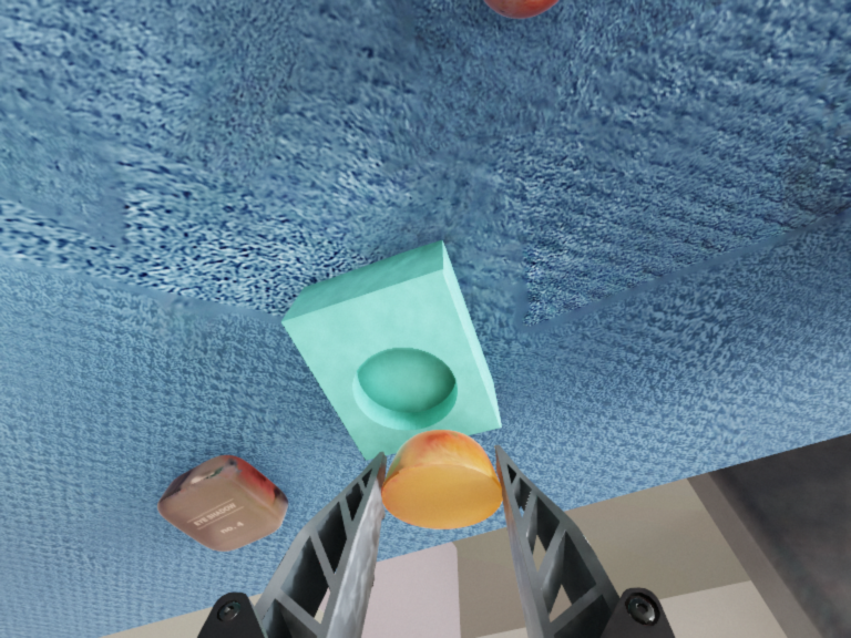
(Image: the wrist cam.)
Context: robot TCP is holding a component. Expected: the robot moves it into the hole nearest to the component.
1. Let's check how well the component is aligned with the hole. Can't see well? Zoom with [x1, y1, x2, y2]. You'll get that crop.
[250, 220, 580, 550]
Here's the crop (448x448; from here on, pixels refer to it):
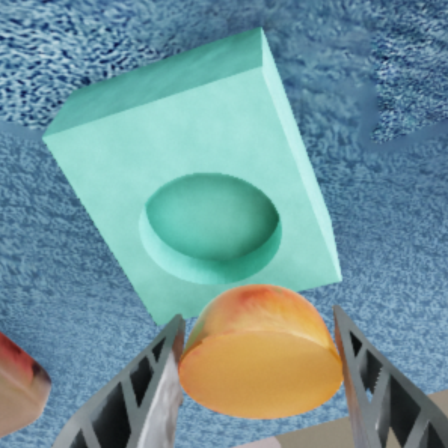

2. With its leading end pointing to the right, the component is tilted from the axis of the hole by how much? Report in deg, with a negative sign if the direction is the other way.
0

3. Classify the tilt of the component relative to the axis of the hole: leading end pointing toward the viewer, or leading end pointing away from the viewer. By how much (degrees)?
Toward, 7°

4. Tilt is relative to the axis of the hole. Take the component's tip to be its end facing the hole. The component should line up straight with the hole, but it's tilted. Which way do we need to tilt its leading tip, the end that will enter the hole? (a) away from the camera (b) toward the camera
a

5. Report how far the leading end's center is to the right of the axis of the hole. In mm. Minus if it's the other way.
14

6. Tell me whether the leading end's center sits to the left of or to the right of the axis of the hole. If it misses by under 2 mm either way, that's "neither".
Right

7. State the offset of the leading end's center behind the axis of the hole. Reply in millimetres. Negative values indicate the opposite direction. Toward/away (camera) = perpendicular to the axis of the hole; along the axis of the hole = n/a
17

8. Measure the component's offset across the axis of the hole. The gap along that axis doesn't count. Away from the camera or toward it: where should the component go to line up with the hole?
Toward it

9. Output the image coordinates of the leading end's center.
(259, 319)

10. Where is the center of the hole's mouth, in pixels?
(210, 232)

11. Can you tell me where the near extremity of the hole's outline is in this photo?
(211, 172)

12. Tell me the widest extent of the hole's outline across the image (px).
143 px

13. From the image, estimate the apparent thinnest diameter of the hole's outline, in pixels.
111 px

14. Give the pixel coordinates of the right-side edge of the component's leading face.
(318, 321)

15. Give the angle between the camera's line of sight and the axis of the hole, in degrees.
40°

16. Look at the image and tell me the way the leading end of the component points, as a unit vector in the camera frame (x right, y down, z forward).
[0.02, -0.60, 0.80]

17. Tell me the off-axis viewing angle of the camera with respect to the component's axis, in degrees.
55°

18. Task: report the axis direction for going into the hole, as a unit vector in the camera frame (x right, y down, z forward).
[0.03, -0.49, 0.87]

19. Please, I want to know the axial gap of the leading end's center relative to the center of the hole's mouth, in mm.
13 mm

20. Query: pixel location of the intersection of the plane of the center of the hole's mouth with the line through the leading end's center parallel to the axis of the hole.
(259, 282)
